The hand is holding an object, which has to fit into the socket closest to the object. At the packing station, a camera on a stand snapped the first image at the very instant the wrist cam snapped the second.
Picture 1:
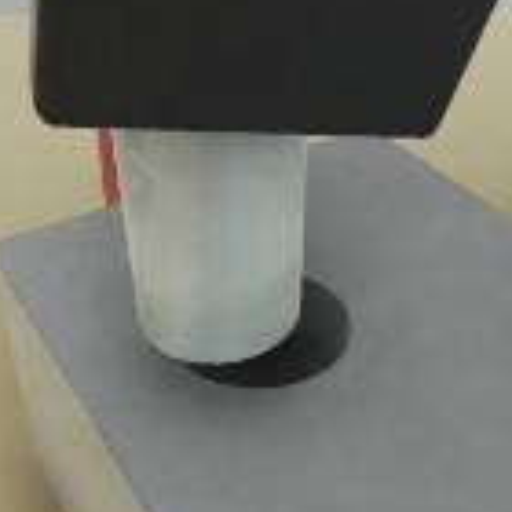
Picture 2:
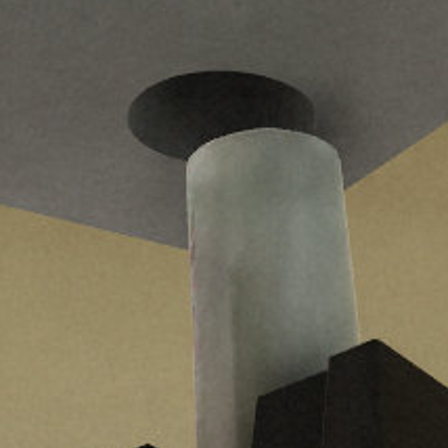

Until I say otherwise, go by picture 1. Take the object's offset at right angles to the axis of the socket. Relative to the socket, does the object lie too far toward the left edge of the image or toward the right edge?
It lies too far toward the left edge.

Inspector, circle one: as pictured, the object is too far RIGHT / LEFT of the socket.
Left

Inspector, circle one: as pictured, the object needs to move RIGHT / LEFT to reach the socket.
Right

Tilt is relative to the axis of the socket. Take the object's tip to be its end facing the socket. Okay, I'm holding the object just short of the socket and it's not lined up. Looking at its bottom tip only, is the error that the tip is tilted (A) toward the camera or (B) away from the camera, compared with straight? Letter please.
B

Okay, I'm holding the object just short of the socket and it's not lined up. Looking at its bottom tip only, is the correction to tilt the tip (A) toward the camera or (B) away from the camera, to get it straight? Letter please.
A

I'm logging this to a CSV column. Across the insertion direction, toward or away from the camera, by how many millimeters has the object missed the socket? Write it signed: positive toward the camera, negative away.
2.6

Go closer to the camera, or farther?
Farther.

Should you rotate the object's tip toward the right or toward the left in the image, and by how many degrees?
Toward the left, 2°
